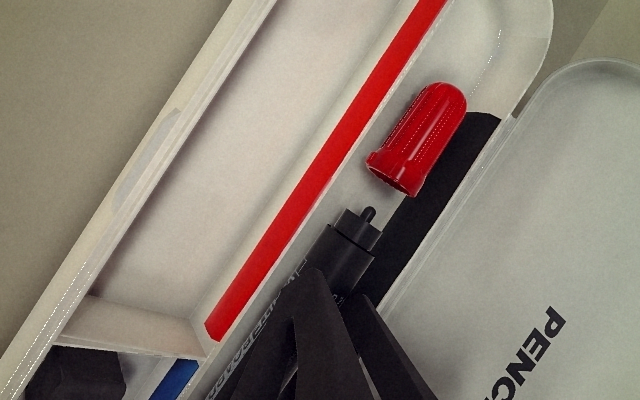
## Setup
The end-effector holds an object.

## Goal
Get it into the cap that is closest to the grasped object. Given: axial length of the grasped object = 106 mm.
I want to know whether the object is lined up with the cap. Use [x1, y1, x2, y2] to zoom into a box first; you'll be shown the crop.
[290, 150, 460, 320]
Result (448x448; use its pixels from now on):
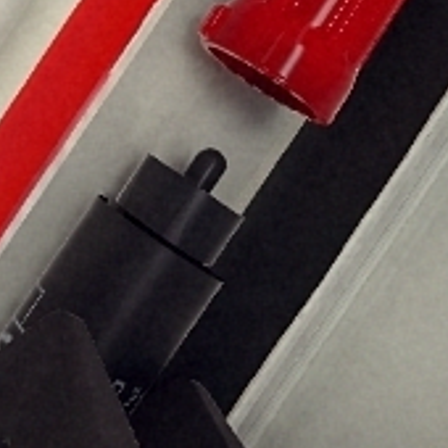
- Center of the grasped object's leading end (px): (219, 150)
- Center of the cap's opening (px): (262, 82)
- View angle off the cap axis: 83°
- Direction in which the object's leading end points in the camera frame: [0.57, -0.82, -0.02]
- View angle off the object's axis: 88°
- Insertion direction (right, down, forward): [0.56, -0.83, -0.02]
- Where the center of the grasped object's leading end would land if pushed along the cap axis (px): (263, 85)
